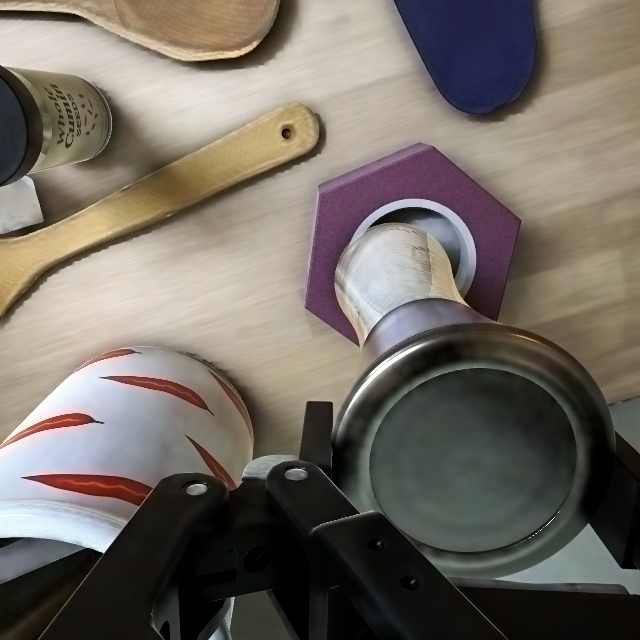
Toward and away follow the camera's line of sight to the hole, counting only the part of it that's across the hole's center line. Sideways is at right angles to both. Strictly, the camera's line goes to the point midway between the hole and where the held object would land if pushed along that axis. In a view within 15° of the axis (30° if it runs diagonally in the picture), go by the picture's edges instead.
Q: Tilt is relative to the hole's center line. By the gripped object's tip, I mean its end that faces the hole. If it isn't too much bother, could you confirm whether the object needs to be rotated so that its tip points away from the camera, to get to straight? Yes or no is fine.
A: No
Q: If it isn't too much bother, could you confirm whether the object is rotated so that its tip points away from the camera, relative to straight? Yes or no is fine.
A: Yes
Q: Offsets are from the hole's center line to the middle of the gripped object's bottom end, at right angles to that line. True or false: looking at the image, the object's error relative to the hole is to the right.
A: False
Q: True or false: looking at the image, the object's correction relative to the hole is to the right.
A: True
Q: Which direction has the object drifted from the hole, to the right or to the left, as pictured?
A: It has drifted to the left.
